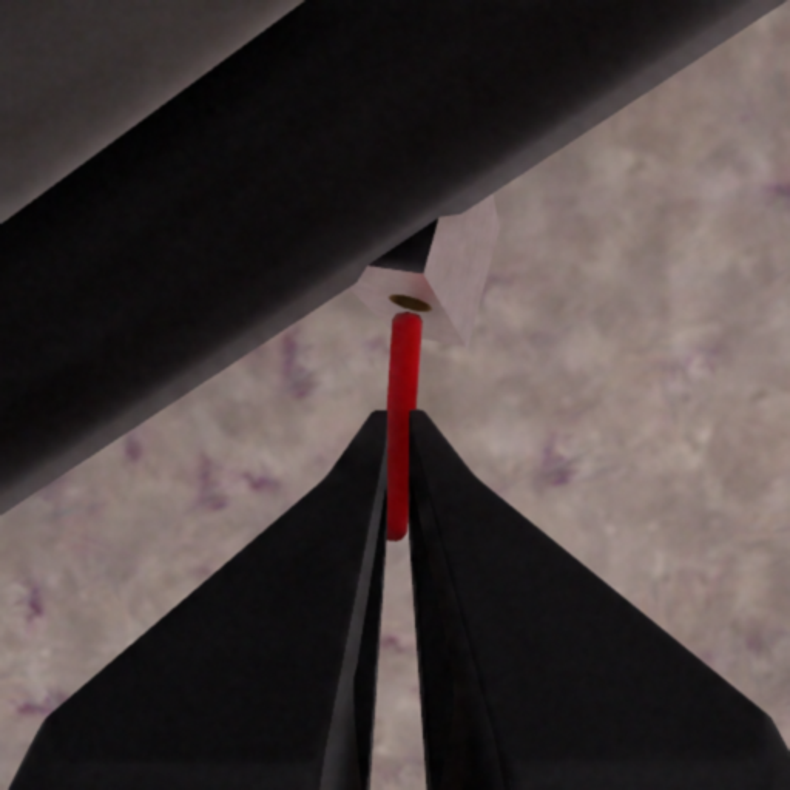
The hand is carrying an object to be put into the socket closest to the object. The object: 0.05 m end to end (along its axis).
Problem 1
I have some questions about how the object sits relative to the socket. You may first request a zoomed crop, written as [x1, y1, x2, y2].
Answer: [270, 210, 530, 470]
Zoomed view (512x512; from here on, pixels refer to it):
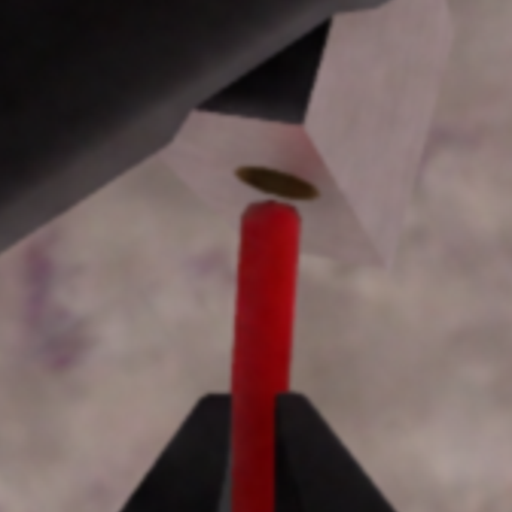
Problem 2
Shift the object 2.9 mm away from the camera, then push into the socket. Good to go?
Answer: No. Tilt the object's rear end 12° left and 15° towards the camera, pivoting on its leading end. Then make that move, and guide it straight in.
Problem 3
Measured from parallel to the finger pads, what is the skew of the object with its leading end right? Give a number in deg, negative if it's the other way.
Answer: 3
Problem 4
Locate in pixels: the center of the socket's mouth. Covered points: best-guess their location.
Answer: (277,183)
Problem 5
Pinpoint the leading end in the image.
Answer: (272,199)
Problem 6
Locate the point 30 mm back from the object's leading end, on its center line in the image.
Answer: (253,477)
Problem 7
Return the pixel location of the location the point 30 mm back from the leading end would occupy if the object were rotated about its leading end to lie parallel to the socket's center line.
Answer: (193,477)
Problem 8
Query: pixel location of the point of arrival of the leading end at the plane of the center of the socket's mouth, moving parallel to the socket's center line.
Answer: (279,176)
